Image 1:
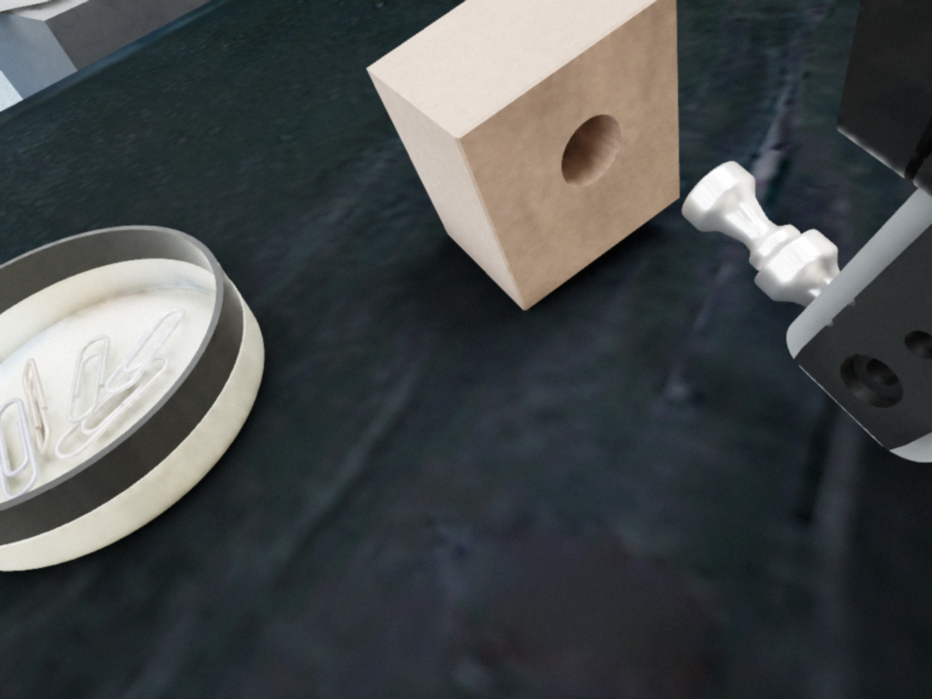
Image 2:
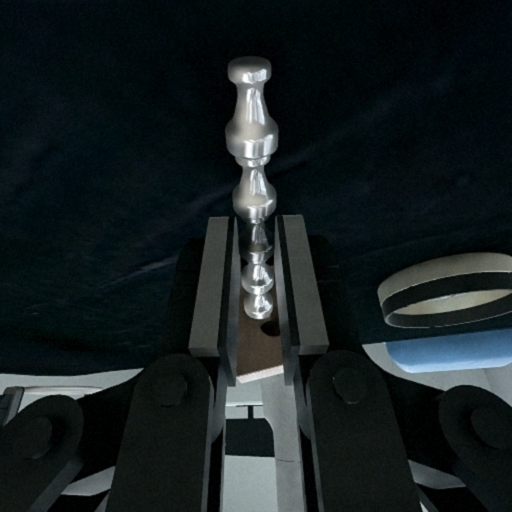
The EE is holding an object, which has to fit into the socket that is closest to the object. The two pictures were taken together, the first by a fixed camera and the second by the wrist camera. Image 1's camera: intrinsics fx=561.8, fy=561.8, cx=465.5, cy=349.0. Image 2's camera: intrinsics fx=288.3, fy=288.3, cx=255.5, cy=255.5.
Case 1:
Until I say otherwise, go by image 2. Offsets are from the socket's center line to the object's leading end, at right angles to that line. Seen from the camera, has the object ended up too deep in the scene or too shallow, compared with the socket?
Too shallow
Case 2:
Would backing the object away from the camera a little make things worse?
No
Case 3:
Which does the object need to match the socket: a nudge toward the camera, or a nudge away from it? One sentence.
It needs a nudge away from the camera.
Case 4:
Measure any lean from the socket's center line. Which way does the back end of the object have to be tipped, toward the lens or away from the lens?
Toward the lens
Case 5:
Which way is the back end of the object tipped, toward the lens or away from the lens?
Away from the lens
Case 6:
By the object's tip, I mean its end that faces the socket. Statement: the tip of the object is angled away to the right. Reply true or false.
true
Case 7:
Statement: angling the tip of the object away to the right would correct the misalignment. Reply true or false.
false
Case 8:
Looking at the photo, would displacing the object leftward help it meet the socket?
No
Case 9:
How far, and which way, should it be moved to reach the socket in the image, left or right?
6.6 mm right
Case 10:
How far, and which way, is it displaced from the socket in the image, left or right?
6.6 mm left
